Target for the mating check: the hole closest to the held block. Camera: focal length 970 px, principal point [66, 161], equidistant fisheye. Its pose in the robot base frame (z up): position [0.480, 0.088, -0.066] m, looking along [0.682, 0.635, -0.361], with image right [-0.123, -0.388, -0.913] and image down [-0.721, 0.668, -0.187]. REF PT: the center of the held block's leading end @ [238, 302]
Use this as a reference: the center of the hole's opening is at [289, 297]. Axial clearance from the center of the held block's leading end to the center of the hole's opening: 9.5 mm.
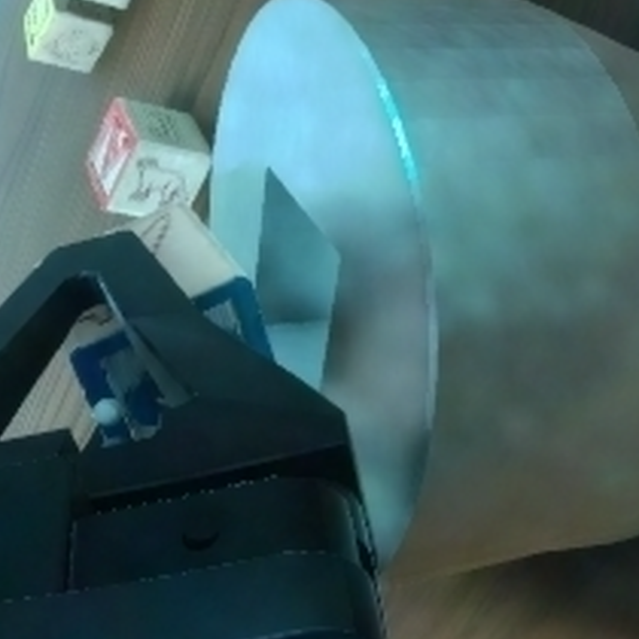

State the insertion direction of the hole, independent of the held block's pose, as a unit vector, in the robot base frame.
[0.00, -0.34, -0.94]

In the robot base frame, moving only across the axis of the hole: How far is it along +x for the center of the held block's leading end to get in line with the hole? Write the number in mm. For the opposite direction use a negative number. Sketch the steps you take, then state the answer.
Move toward the bottom of the picture ≈ -0.2 mm, along [-0.83, 0.53, -0.19]
Move to the far side ≈ 0.4 mm, along [0.56, 0.78, -0.28]
x: -0.2 × -0.83 + 0.4 × 0.56 = 0.4 mm
Final answer: 0.4

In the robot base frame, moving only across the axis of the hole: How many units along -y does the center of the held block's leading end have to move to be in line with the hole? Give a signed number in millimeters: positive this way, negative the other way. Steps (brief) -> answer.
Move toward the bottom of the picture ≈ -0.2 mm, along [-0.83, 0.53, -0.19]
Move to the far side ≈ 0.4 mm, along [0.56, 0.78, -0.28]
y: -0.2 × 0.53 + 0.4 × 0.78 = 0.2 mm
Final answer: -0.2

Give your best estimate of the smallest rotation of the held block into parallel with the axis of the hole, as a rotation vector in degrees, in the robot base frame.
[16, 12, -4]

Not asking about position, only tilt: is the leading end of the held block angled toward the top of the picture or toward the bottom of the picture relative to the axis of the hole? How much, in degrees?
20 deg up

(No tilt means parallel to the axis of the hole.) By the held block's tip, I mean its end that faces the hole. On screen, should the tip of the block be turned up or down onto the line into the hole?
down

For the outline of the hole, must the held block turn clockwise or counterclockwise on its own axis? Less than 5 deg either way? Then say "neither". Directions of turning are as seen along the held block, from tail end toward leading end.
neither

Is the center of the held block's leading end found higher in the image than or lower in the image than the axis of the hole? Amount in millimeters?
0.2 mm lower

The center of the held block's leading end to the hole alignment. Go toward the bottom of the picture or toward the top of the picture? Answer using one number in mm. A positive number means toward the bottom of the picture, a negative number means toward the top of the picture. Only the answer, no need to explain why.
-0.2

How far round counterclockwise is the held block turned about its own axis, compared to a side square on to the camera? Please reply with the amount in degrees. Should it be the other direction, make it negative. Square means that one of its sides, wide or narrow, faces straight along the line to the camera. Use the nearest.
-35

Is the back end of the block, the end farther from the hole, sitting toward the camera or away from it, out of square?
Away from it

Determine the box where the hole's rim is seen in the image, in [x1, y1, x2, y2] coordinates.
[249, 163, 340, 439]

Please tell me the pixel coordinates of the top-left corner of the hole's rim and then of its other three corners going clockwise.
[266, 163], [340, 255], [310, 439], [249, 328]

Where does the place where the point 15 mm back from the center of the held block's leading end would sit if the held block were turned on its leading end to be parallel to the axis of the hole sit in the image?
[152, 310]

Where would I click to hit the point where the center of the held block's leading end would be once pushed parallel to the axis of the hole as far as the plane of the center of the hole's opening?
[290, 298]
